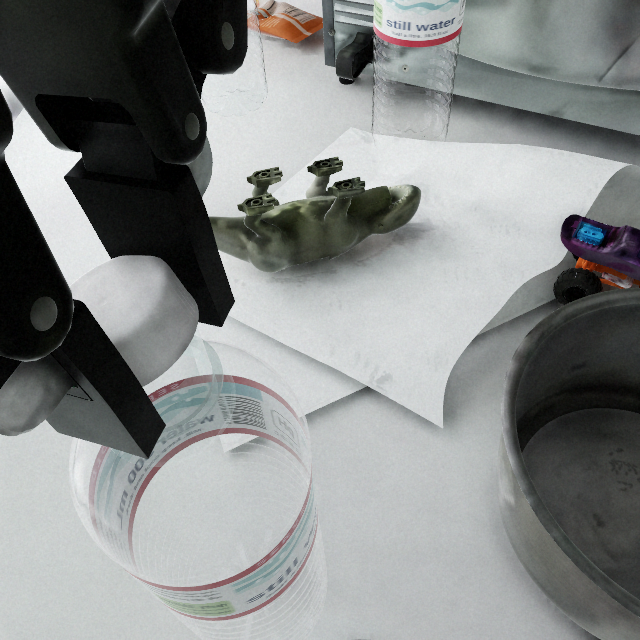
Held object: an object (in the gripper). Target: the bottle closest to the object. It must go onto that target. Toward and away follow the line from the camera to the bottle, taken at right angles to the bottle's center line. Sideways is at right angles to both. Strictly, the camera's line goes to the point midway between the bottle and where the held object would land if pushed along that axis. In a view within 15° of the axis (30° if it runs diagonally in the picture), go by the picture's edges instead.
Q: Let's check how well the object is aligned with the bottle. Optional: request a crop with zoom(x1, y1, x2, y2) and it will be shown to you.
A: zoom(20, 230, 290, 500)
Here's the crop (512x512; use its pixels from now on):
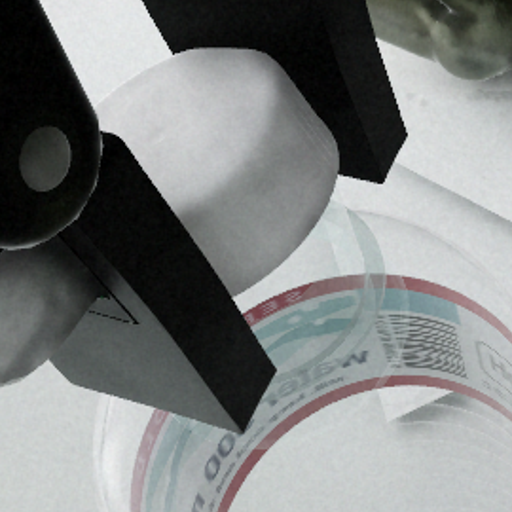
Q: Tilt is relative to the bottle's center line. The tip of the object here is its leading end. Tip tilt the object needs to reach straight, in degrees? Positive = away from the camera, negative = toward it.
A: +12°
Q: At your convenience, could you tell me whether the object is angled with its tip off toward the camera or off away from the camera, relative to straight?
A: Toward
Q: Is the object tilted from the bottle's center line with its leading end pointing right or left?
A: Right
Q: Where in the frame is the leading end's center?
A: [219, 206]
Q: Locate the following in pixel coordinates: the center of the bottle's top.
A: [262, 287]
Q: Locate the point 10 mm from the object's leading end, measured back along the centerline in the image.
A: [163, 142]
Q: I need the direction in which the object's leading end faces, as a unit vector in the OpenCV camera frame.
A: [0.33, 0.64, 0.69]
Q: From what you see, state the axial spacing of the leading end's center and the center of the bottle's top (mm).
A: 15.5
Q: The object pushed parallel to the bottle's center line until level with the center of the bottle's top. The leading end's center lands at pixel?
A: [260, 286]
